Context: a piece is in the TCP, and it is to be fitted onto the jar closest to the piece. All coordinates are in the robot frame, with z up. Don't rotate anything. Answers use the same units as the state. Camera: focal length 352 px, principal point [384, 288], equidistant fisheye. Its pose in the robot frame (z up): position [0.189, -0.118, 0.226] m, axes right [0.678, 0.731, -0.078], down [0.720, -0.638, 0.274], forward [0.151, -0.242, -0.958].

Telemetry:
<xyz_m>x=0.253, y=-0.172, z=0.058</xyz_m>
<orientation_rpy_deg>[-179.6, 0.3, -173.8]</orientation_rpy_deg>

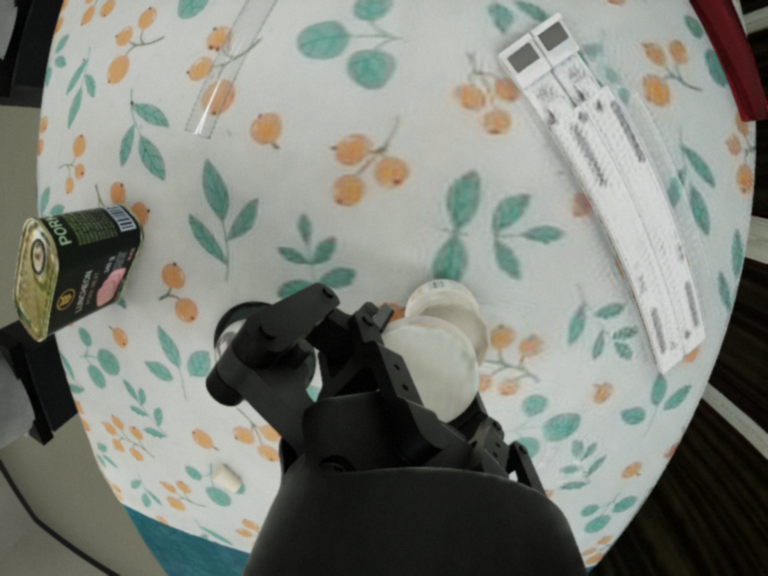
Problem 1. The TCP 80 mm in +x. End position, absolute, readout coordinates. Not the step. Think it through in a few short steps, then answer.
Now at x=0.253, y=-0.172, z=0.058
Move by x=0.080, y=0.000, z=0.000
x: 0.253 + 0.080 = 0.333
y: -0.172 + 0.000 = -0.172
z: 0.058 + 0.000 = 0.058
=> x=0.333, y=-0.172, z=0.058
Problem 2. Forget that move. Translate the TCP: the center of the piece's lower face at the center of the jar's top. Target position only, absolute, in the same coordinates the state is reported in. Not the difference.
x=0.263, y=-0.160, z=0.031
